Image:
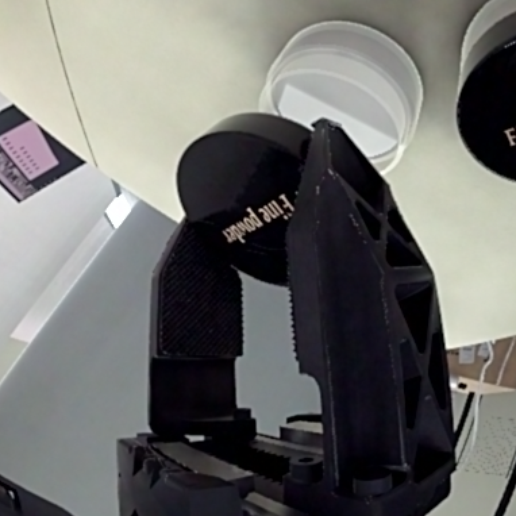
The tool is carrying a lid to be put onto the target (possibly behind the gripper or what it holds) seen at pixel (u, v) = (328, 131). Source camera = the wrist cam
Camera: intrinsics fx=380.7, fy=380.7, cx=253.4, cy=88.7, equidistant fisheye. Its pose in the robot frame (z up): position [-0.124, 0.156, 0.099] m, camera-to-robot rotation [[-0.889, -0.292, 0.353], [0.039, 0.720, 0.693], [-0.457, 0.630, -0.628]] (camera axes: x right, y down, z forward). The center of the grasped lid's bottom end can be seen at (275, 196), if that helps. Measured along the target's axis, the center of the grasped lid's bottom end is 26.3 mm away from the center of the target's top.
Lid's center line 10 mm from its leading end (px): (258, 218)
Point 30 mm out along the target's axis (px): (288, 210)
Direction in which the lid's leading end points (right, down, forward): [0.48, -0.37, 0.79]
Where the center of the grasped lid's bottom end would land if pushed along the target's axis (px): (310, 130)
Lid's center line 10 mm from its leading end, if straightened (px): (258, 225)

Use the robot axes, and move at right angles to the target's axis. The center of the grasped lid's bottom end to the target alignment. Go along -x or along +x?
-x

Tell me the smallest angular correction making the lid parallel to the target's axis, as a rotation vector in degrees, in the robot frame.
[-17, -2, 0]

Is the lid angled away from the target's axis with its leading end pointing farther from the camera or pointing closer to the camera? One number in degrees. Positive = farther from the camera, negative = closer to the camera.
17

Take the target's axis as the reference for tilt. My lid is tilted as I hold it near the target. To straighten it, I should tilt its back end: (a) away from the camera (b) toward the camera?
a

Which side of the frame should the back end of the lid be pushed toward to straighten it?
Right

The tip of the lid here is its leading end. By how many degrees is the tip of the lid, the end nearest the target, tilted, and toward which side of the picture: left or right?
6° to the right

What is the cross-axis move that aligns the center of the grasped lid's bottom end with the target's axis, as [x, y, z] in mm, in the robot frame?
[-5.7, -2.4, 0.0]

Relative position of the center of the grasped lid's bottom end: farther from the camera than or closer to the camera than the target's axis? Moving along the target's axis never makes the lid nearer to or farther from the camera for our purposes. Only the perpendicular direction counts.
Farther

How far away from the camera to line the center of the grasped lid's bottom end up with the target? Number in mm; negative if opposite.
-3.5

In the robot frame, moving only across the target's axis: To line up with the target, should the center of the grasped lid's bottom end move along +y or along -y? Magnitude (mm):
-y, 2.4 mm
